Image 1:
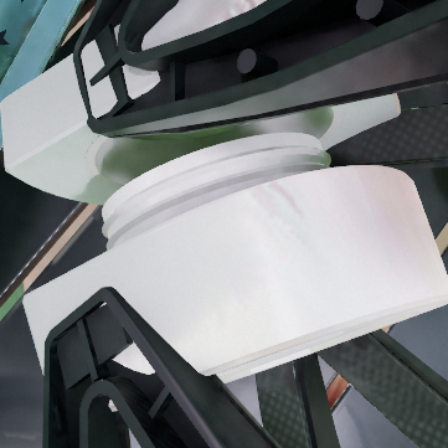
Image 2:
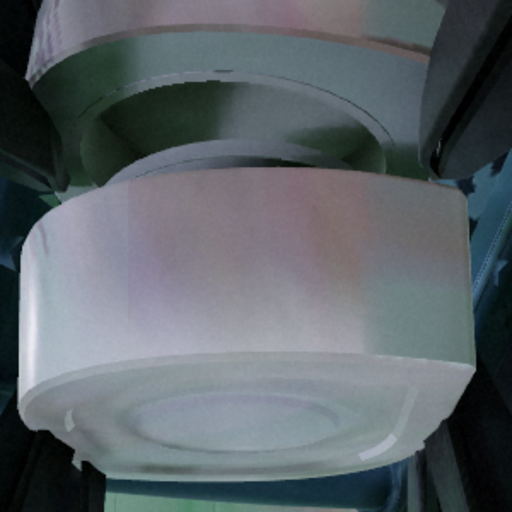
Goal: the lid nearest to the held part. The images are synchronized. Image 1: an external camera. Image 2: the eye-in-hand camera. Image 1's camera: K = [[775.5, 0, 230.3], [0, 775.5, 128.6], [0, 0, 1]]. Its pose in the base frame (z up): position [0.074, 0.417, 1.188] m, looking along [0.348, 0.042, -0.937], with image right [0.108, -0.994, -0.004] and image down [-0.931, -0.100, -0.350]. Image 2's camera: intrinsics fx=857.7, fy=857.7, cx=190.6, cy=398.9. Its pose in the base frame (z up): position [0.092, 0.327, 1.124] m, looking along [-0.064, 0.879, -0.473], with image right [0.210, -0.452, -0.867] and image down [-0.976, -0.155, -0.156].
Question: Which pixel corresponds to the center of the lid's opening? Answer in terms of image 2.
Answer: (231, 172)
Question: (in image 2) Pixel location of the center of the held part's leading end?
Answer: (233, 220)
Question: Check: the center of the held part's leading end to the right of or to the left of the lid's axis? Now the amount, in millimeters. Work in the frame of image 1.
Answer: 1.7 mm left
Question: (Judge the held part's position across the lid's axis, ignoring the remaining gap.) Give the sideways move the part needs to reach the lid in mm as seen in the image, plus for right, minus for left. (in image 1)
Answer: +1.7 mm
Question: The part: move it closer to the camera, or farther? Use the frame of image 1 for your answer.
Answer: Closer
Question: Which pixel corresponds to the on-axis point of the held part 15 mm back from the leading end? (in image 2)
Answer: (235, 330)
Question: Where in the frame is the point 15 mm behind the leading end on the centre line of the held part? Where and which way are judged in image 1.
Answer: (243, 274)
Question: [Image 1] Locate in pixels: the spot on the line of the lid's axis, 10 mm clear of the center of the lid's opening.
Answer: (229, 205)
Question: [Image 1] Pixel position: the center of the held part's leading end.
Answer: (213, 182)
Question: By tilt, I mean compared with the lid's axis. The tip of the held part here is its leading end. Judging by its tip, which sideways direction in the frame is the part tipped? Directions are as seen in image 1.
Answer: Left
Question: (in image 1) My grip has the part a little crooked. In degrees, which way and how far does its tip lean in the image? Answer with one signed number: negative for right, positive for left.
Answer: 5.7°
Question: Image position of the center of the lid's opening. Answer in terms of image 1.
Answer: (216, 145)
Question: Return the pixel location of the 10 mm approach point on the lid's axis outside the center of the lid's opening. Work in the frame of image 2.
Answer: (225, 246)
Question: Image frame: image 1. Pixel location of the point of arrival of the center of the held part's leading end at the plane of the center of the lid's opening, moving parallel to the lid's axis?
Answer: (206, 151)
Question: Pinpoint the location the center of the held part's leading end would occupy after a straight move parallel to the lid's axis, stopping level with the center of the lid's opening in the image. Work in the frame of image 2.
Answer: (236, 182)
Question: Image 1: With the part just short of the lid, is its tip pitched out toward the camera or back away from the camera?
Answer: Out toward the camera
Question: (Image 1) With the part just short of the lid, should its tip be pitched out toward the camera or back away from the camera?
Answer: Back away from the camera
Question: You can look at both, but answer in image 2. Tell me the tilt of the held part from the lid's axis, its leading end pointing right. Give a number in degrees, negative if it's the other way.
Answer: -5.1
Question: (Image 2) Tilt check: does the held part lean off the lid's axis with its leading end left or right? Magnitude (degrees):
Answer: 5.1° left
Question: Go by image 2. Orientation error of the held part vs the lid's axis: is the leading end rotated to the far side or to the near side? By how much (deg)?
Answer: 3.7° to the far side
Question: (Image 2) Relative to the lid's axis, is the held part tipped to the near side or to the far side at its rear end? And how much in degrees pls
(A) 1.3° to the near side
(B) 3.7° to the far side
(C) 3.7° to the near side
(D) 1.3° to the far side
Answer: C
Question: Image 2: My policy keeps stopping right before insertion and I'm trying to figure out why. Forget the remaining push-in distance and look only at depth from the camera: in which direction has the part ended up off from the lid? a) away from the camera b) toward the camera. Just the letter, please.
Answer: a
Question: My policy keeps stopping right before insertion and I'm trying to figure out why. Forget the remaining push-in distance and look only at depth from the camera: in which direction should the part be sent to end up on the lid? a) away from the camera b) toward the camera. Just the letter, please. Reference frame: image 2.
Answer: b
